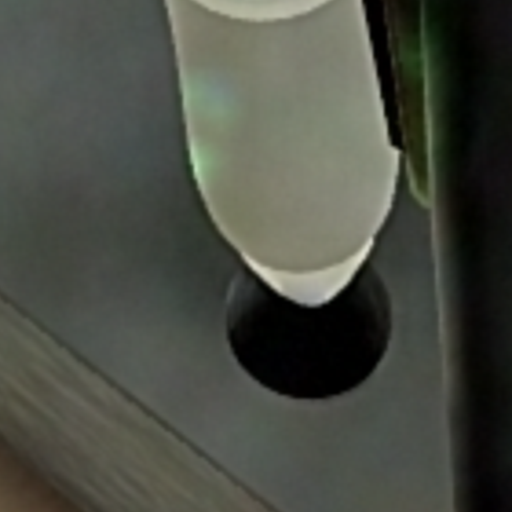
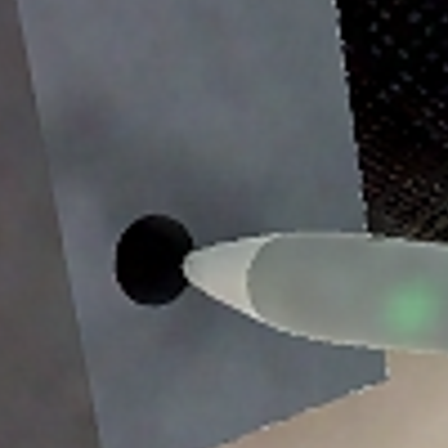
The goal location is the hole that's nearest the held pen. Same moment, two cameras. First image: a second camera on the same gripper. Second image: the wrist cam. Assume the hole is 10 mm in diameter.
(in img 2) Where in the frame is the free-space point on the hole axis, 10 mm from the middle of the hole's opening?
(220, 270)

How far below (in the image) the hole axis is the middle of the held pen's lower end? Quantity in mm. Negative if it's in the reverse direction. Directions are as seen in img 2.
0

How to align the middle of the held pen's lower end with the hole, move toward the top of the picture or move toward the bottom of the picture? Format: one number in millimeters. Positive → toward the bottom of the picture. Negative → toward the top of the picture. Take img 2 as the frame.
0

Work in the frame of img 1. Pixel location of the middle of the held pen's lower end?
(311, 278)

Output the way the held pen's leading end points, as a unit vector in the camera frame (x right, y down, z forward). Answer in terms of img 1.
[0.04, 0.54, 0.84]

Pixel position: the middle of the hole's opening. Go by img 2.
(155, 260)

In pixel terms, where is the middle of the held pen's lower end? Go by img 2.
(196, 267)

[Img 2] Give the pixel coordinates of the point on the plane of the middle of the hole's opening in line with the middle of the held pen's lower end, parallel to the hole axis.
(154, 261)

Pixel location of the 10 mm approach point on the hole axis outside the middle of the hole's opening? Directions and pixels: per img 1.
(315, 254)

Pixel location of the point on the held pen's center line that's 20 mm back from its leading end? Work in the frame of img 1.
(295, 155)

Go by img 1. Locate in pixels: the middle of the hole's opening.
(308, 316)

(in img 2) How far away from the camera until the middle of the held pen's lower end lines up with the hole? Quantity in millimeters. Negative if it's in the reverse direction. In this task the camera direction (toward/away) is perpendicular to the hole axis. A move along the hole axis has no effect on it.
0

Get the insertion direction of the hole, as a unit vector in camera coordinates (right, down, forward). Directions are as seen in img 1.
[-0.04, 0.57, 0.82]

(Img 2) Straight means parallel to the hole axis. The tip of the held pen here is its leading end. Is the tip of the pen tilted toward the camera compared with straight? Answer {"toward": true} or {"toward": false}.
{"toward": false}

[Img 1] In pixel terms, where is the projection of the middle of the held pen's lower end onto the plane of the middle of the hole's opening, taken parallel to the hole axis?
(307, 319)
